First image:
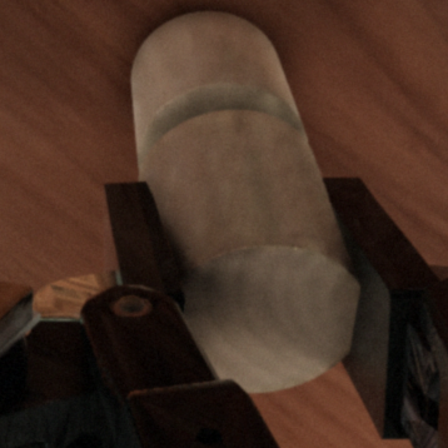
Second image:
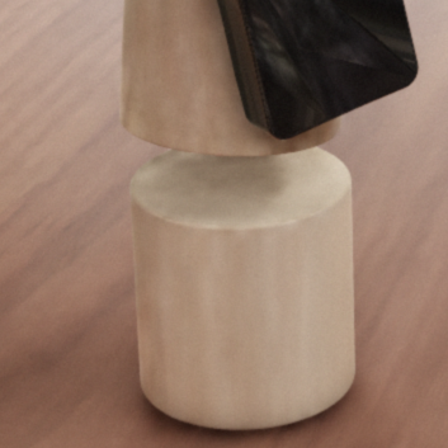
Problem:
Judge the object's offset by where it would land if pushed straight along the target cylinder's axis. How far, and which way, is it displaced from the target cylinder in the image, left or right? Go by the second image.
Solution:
1 mm left
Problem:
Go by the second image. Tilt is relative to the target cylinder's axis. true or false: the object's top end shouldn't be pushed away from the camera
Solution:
true
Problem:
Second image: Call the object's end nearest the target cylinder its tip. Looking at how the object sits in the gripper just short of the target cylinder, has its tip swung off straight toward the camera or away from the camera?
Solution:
Its tip has swung 5° toward the camera.
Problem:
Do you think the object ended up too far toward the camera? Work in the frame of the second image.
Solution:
Yes
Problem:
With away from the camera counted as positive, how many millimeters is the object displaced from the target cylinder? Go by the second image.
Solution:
-1 mm
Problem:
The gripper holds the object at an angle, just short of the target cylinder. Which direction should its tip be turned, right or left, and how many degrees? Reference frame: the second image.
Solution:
Right, 4 degrees
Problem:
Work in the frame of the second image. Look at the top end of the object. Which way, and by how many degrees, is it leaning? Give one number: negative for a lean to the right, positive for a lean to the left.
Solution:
-4°
